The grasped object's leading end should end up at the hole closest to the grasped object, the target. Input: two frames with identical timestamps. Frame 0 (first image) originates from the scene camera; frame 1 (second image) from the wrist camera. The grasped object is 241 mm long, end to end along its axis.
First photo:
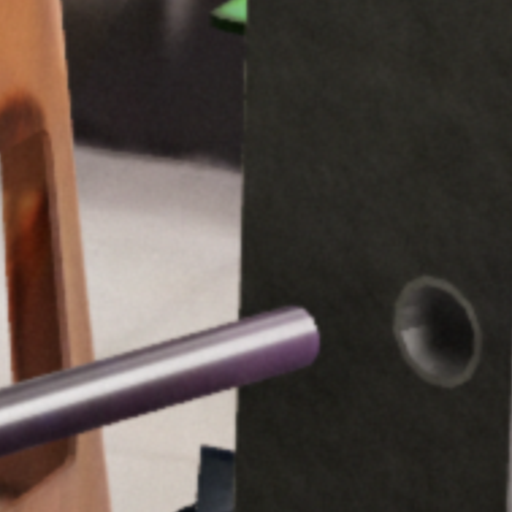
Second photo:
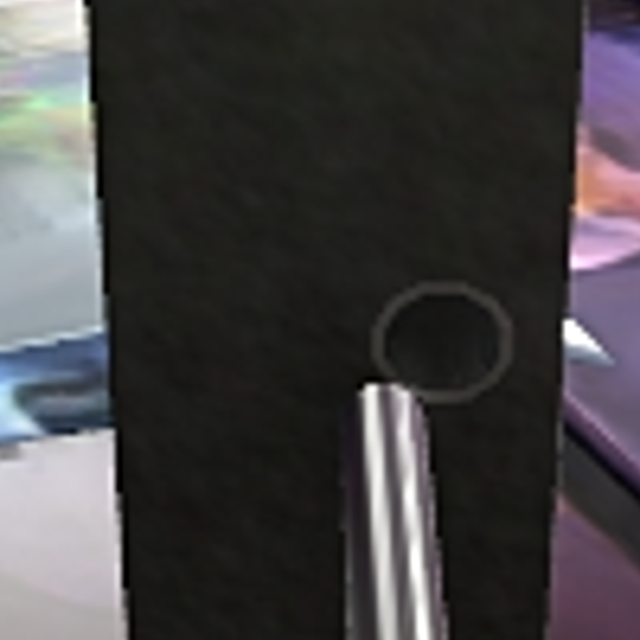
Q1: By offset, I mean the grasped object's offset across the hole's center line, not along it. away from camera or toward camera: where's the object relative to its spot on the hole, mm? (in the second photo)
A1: toward camera, 3 mm
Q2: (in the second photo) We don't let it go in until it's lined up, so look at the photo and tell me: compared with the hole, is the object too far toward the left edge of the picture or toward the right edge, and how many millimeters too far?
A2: Toward the left edge, 7 mm
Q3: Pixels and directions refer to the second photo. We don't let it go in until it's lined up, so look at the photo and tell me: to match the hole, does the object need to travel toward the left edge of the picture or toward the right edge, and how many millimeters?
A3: Toward the right edge, 7 mm
